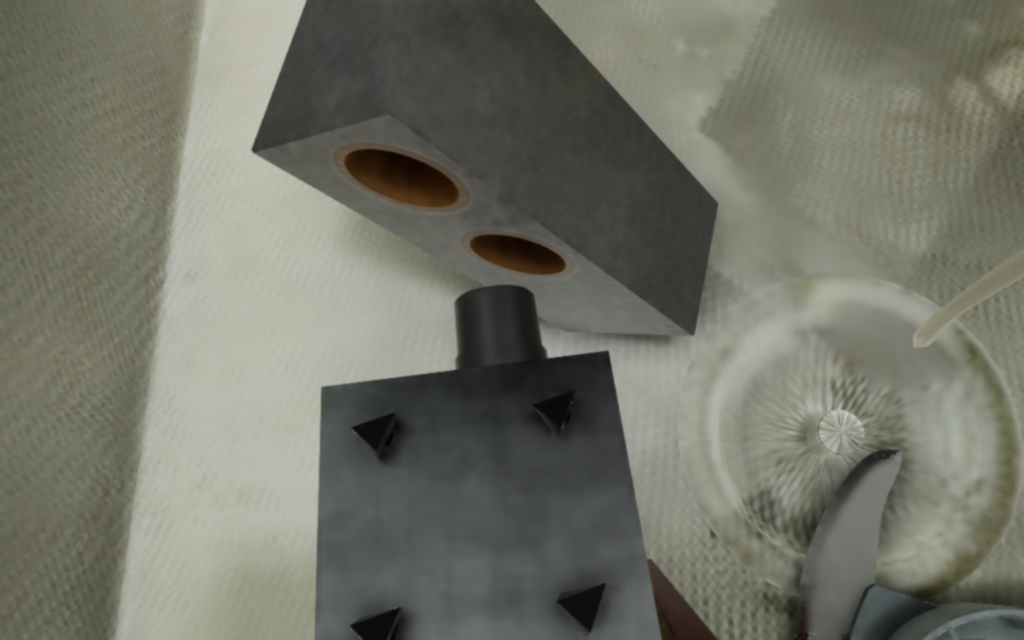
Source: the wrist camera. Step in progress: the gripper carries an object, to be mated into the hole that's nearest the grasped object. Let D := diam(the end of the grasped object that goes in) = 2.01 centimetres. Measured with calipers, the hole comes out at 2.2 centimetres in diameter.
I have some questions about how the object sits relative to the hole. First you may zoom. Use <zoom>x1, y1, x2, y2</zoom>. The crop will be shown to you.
<zoom>430, 190, 680, 440</zoom>
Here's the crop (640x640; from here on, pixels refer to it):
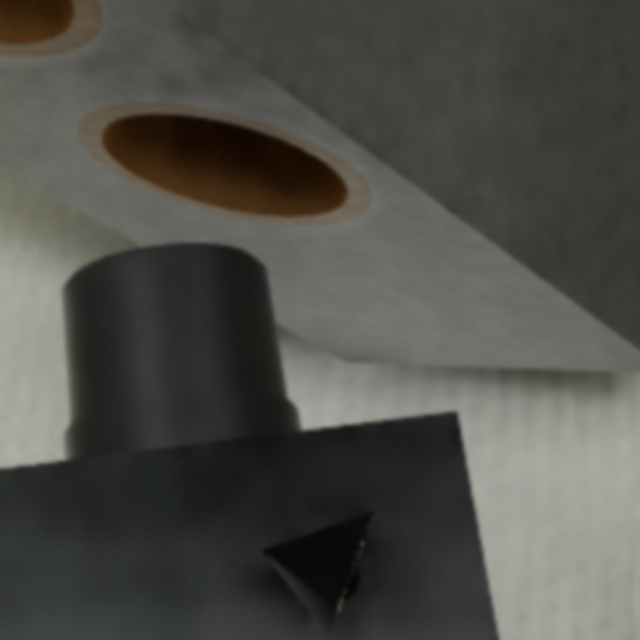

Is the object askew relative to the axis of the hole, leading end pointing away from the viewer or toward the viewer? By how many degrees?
2 degrees away

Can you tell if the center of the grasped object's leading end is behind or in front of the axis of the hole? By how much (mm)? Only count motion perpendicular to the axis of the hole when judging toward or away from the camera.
4 mm in front

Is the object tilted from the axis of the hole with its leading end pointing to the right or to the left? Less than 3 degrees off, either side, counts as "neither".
left

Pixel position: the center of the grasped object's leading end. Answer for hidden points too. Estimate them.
(162, 273)

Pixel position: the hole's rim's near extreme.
(236, 125)

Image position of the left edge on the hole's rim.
(101, 136)

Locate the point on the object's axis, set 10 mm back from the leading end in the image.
(176, 389)

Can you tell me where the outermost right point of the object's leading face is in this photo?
(265, 264)

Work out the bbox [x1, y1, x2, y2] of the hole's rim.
[101, 114, 347, 216]

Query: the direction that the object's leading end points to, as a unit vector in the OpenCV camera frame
[-0.12, -0.96, 0.25]

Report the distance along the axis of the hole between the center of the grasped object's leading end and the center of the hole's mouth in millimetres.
12 mm

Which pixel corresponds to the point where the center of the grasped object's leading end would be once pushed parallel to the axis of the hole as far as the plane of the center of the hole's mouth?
(195, 144)

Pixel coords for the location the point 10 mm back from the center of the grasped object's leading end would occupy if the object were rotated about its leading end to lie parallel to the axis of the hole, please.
(132, 387)
